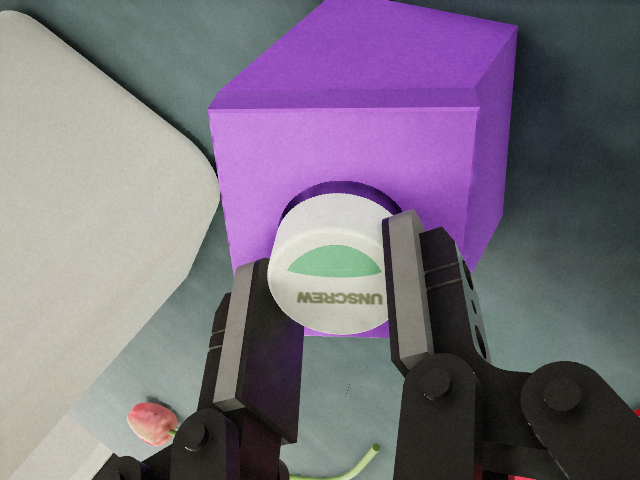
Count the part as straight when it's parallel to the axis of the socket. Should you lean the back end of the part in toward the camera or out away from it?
toward
